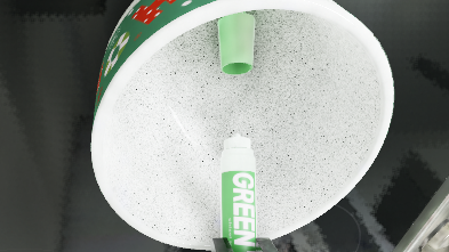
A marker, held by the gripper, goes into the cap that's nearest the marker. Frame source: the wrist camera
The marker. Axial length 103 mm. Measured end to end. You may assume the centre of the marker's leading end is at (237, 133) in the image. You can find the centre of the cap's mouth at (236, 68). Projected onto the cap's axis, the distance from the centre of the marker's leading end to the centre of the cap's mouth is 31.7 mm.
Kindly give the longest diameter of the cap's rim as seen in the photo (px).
29

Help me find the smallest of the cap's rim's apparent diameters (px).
12

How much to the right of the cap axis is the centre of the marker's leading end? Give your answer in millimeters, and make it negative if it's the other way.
0.1

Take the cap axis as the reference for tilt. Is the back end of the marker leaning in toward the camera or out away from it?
toward

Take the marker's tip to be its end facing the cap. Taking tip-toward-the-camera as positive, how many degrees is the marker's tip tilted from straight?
-5 degrees

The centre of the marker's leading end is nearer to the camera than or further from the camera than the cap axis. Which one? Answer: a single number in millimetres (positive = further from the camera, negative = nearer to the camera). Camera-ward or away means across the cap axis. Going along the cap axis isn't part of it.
4.8

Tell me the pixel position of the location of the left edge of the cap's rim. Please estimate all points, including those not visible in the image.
(222, 69)

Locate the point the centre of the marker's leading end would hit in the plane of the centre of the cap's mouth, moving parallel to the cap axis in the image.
(236, 72)

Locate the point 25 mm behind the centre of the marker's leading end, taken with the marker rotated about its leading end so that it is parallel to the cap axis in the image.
(237, 182)

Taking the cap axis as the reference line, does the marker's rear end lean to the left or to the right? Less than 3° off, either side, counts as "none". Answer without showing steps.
none

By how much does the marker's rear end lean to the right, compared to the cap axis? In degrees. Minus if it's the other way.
1
